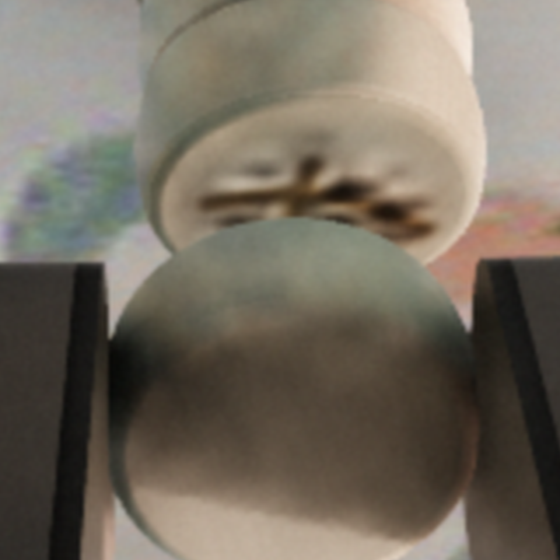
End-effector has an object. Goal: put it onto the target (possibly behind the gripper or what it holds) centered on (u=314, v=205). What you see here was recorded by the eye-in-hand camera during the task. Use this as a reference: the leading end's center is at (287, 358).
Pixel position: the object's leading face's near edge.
(276, 209)

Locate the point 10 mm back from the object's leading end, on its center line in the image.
(295, 455)

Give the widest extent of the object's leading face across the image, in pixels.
358

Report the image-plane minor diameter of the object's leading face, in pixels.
284

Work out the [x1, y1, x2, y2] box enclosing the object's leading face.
[107, 209, 464, 495]

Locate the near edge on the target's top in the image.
(308, 92)

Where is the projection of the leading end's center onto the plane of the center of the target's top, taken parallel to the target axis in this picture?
(280, 224)

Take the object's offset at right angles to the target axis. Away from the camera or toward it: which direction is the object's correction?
Toward the camera.

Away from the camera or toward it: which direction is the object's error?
Away from the camera.

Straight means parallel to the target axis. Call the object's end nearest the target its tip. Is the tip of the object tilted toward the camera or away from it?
away

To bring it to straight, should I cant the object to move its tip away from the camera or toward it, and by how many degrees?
Tip toward the camera, 19°

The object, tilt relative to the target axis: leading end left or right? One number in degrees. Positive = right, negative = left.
-1

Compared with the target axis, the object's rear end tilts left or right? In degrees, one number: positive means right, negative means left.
1

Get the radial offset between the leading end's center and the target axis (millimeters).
3
